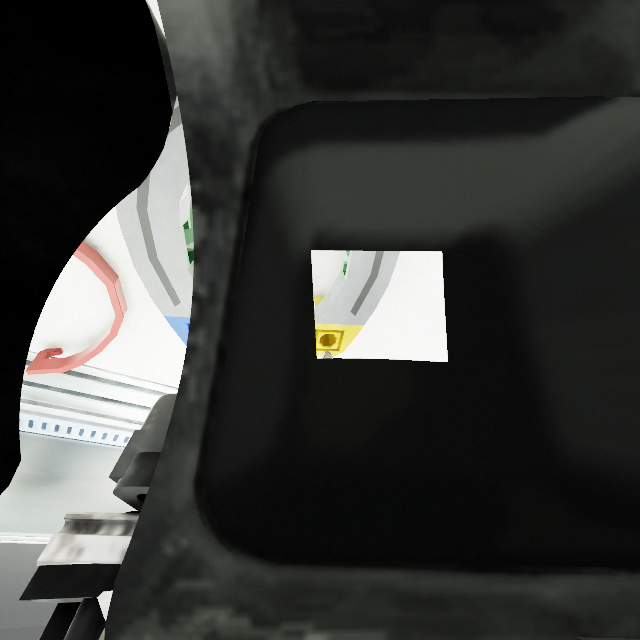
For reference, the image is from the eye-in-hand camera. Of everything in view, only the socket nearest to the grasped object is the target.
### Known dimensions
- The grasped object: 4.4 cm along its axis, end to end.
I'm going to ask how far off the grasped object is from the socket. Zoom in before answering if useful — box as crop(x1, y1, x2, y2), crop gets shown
crop(260, 280, 360, 380)
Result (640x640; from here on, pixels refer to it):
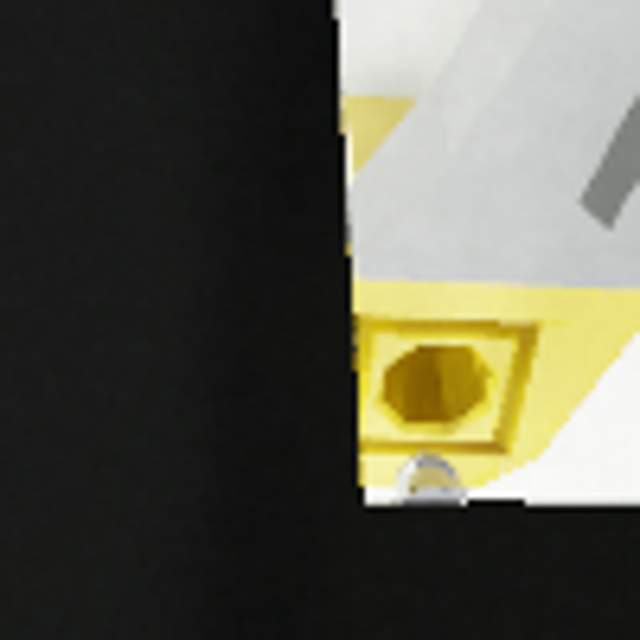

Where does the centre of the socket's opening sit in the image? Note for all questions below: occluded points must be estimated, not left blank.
(435, 390)

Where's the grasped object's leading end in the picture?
(426, 469)

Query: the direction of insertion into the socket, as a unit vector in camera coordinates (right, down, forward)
[-0.09, -0.61, 0.79]

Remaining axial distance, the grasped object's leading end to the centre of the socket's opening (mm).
7.3 mm

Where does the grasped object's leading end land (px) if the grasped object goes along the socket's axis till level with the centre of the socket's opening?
(419, 423)

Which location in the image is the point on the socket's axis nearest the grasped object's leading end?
(443, 436)

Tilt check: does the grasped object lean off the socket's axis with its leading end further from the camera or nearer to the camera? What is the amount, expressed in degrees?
Unclear from this view: somewhere between 20° nearer and 15° further. A closer look or another angle would help.

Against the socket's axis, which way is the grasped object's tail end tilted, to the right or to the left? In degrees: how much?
Can't tell exactly from this view: probably between 15° left and 15° right. A closer look or another angle would help.

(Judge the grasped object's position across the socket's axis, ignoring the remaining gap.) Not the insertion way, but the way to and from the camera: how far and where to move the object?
4.7 mm closer to the camera
